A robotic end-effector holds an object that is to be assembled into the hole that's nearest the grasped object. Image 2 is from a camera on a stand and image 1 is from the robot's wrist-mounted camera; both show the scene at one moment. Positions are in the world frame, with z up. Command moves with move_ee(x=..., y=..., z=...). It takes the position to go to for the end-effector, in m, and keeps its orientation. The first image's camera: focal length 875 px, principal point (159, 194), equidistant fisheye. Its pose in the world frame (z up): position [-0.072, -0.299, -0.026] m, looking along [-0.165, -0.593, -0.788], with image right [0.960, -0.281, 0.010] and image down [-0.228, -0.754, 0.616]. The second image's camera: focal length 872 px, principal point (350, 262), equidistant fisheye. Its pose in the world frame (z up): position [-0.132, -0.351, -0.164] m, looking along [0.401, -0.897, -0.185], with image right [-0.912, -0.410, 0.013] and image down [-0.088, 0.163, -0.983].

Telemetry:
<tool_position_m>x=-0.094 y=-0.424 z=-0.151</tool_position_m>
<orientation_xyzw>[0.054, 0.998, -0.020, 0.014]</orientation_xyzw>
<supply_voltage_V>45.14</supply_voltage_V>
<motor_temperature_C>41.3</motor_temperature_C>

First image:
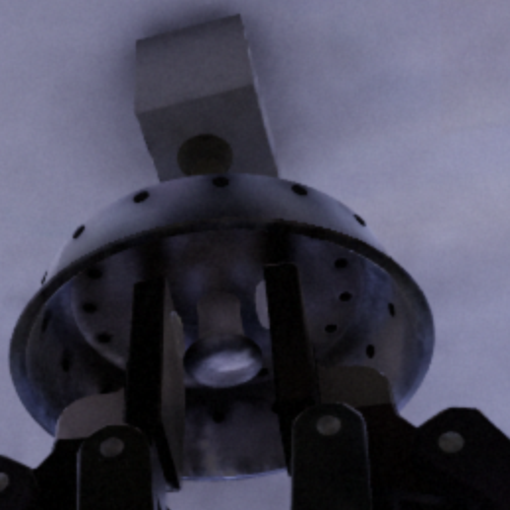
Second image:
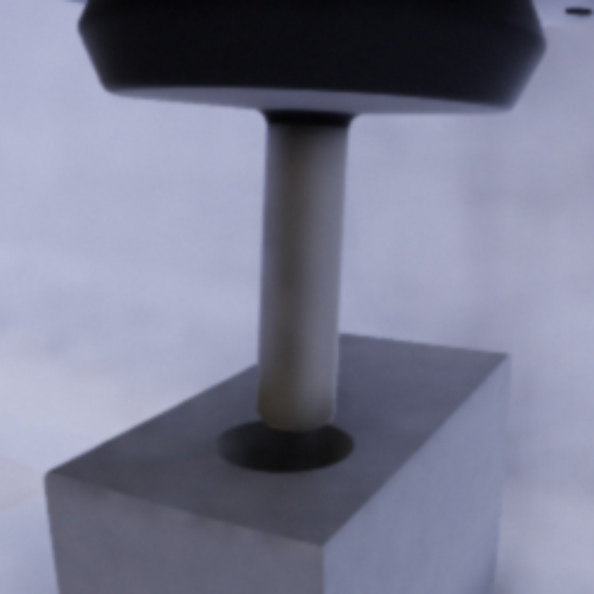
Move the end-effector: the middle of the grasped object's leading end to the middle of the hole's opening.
move_ee(x=-0.094, y=-0.422, z=-0.152)
